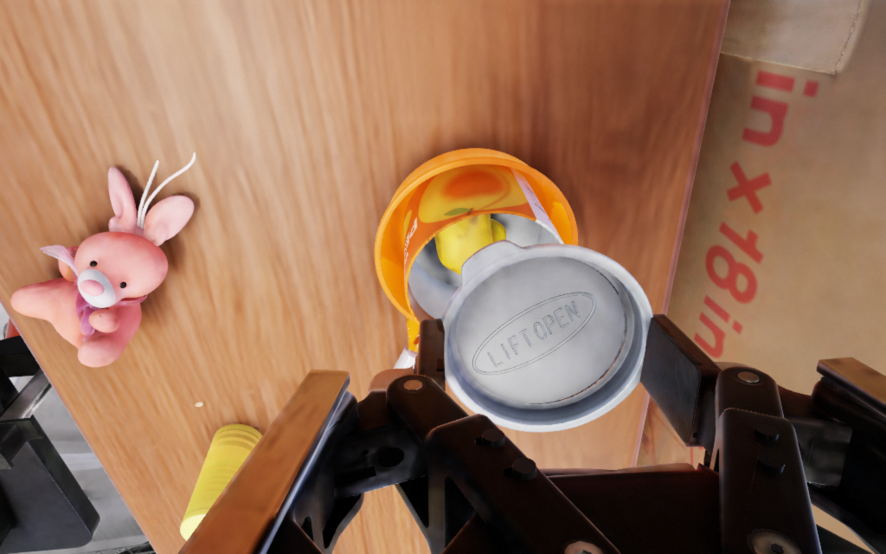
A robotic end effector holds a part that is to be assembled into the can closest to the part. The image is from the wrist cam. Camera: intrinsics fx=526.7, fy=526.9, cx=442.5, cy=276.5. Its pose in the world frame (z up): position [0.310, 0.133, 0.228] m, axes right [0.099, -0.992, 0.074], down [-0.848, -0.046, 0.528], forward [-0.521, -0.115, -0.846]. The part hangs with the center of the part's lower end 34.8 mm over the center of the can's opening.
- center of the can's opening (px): (489, 286)
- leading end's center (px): (540, 332)
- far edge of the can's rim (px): (509, 345)
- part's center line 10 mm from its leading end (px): (546, 348)
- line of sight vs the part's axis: 32 degrees
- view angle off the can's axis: 34 degrees
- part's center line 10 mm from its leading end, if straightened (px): (547, 352)
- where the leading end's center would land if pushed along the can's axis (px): (518, 275)
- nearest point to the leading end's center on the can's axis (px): (505, 344)
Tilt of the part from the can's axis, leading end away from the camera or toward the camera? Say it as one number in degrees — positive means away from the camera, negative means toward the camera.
9
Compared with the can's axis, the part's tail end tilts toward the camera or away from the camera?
toward
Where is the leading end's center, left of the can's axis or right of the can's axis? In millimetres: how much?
right, 12.0 mm
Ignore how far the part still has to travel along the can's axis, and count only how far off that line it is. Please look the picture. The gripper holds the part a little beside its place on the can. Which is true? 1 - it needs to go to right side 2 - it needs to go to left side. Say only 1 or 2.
2
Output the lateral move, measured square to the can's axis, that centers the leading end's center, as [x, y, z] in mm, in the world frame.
[-5.6, 10.6, 0.0]
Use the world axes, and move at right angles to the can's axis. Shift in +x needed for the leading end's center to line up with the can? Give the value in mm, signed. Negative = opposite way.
-5.6
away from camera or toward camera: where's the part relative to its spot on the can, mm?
toward camera, 0.7 mm
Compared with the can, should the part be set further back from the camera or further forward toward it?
Further back
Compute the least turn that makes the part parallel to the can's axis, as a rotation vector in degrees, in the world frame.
[4, -8, 0]
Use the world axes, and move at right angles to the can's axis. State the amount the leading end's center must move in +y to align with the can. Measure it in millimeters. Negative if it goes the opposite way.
10.6
